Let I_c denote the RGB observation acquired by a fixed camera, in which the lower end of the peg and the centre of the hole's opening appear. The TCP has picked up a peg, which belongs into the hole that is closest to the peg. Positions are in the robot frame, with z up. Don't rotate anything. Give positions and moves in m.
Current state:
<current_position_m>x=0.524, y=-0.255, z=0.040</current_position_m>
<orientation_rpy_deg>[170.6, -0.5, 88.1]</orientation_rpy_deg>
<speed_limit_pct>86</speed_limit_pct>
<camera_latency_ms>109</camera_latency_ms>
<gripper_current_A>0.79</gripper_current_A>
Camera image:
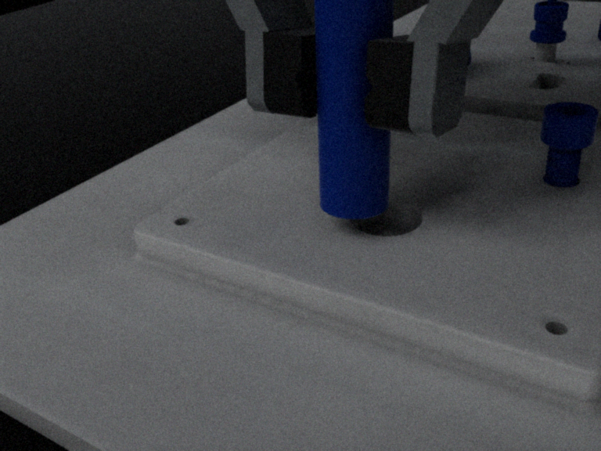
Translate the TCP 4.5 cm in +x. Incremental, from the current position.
x=0.045, y=0.000, z=0.000
